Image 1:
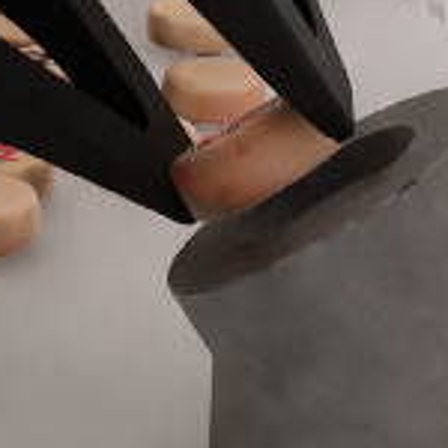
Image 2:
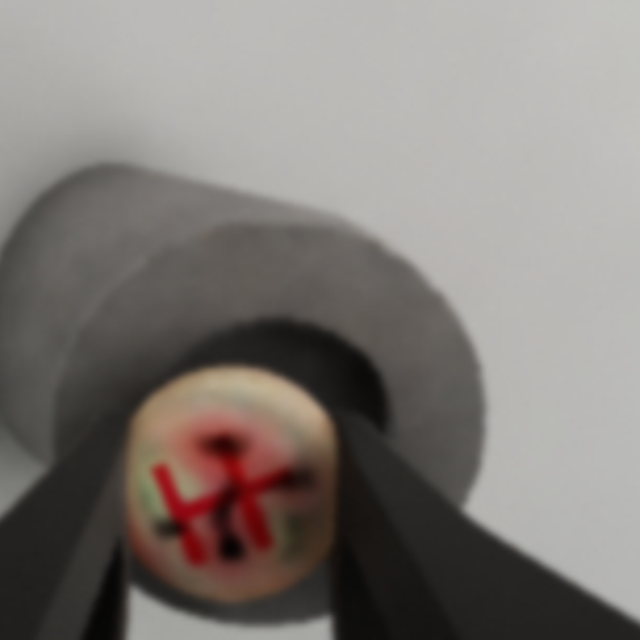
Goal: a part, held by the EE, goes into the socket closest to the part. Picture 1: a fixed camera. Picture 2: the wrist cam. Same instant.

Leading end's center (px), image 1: (278, 180)
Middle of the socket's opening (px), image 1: (324, 182)
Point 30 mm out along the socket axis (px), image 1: (219, 9)
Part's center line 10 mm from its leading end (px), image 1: (243, 122)
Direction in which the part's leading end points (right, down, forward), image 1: [0.50, 0.86, 0.12]
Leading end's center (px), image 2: (230, 471)
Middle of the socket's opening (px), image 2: (271, 439)
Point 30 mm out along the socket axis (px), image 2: (294, 552)
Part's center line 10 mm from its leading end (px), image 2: (231, 497)
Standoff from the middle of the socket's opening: 4.0 mm
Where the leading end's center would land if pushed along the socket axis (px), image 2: (229, 458)
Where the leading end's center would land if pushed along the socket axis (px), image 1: (292, 203)
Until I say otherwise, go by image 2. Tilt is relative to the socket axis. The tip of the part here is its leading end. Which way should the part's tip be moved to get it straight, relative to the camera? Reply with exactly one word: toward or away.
toward
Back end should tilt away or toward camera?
away
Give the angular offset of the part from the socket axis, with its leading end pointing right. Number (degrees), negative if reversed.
0
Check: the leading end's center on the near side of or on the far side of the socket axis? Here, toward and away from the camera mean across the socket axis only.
Far side
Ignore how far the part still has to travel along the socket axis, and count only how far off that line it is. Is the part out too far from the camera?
Yes
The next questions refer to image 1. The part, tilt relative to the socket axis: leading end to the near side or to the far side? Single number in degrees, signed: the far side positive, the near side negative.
-6
